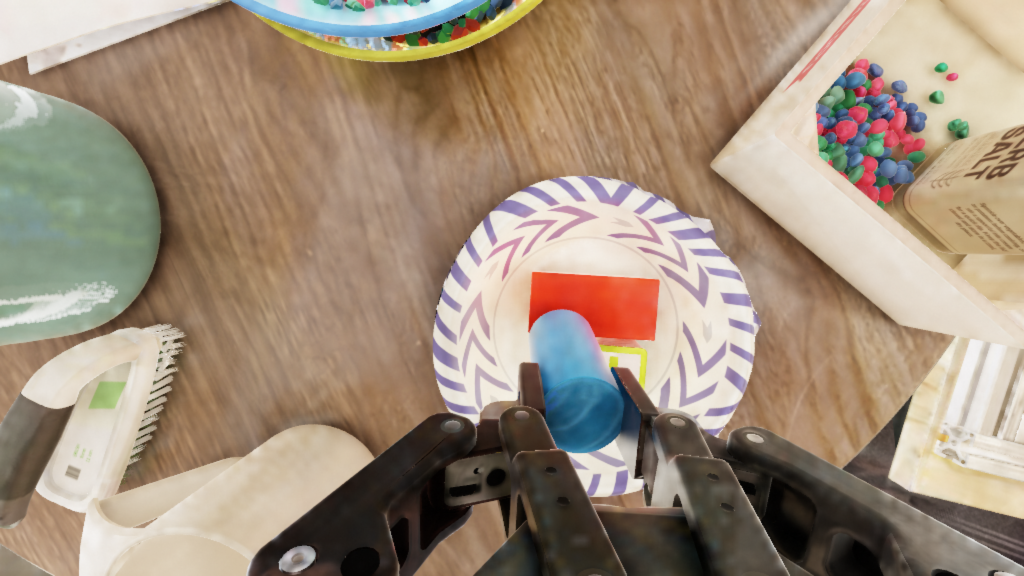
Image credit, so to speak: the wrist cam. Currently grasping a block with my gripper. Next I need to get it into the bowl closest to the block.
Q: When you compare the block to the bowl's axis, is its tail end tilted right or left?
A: Right

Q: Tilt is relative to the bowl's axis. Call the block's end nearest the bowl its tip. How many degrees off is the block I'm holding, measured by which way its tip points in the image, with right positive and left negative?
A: -3°

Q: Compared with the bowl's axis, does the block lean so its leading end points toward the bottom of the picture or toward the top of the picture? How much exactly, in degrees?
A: 14° up

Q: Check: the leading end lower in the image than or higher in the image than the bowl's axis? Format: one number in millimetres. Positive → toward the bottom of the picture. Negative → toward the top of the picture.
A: -2.6

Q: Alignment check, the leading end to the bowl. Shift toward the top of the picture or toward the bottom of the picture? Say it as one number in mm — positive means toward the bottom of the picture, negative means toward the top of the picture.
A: +2.6
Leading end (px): (560, 339)
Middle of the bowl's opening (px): (588, 343)
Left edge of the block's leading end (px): (528, 339)
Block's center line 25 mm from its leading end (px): (567, 365)
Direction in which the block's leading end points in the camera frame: [-0.01, -0.31, 0.95]

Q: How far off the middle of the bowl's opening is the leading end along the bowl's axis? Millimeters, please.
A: Hard to tell when looking along the axis: roughly 2 to 24 mm. A side view would settle it.
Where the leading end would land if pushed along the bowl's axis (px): (560, 337)
